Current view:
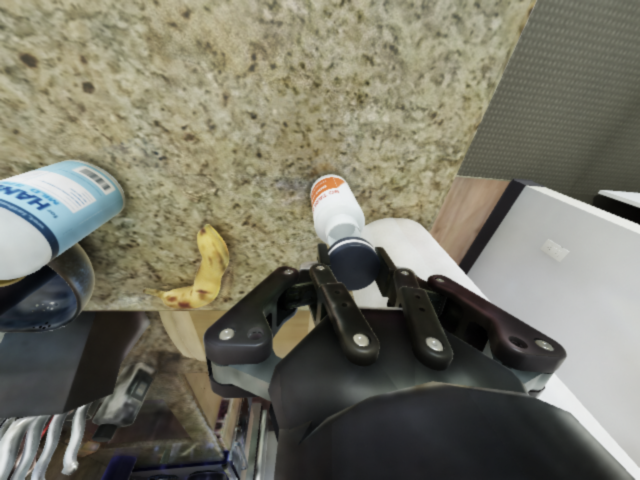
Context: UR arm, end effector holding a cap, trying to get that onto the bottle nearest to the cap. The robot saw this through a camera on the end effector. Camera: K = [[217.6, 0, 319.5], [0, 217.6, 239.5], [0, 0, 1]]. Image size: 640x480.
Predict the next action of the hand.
Swing the cap's back end 10° farther from the camera, pivoting on its leading end. Move the cap 2.2 mm farther from the camera. Then slide it straight on.
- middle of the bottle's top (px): (344, 237)
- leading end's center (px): (350, 259)
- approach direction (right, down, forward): [-0.09, -0.57, 0.82]
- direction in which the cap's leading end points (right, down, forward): [-0.02, -0.44, 0.90]
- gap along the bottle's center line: 33.2 mm
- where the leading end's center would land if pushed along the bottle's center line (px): (343, 235)
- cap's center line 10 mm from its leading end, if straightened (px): (353, 268)
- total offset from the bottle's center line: 2.2 mm
